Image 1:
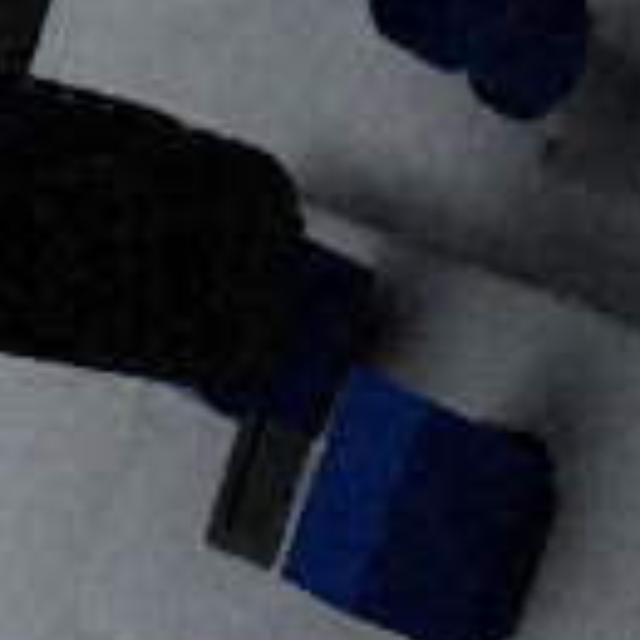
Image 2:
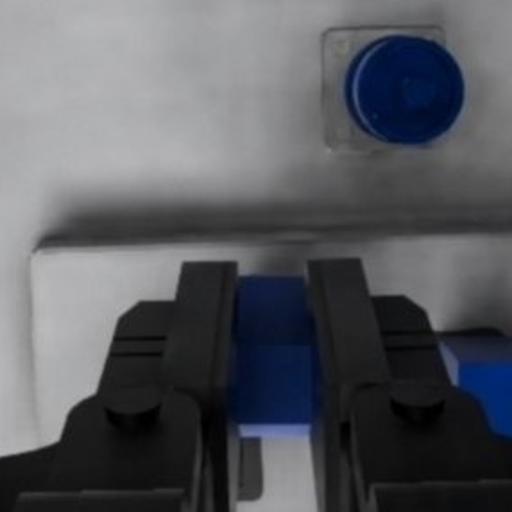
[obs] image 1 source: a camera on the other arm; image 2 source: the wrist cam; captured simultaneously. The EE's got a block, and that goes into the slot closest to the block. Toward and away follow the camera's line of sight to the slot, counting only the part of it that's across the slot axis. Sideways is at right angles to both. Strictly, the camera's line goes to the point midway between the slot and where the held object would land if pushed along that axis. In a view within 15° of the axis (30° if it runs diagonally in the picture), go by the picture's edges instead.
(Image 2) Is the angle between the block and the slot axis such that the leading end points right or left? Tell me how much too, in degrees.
1° right

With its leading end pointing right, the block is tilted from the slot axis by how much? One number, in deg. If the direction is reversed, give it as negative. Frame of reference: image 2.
1

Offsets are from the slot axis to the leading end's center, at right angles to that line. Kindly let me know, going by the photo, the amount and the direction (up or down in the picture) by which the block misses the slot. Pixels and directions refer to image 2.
Up, 12 mm

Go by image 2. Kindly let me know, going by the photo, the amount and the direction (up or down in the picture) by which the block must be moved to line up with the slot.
Down, 12 mm

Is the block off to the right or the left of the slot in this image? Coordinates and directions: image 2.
The right

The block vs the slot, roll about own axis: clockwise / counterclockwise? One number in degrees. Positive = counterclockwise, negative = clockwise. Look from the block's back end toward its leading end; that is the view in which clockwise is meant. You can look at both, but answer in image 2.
-1
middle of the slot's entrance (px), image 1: (270, 448)
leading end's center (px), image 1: (330, 348)
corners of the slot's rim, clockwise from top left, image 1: (279, 348), (319, 365), (261, 547), (222, 528)
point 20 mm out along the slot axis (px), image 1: (95, 374)
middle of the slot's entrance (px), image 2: (215, 419)
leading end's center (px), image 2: (272, 337)
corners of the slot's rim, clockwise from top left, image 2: (188, 350), (240, 348), (243, 487), (191, 489)
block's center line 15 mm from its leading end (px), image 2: (273, 363)
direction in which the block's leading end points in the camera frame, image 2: [-0.03, -0.05, 1.00]
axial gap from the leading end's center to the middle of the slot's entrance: 2 mm
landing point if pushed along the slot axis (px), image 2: (271, 334)
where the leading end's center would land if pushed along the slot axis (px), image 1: (350, 358)

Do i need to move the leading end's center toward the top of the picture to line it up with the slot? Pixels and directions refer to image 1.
no

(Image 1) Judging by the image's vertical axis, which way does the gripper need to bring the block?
Down
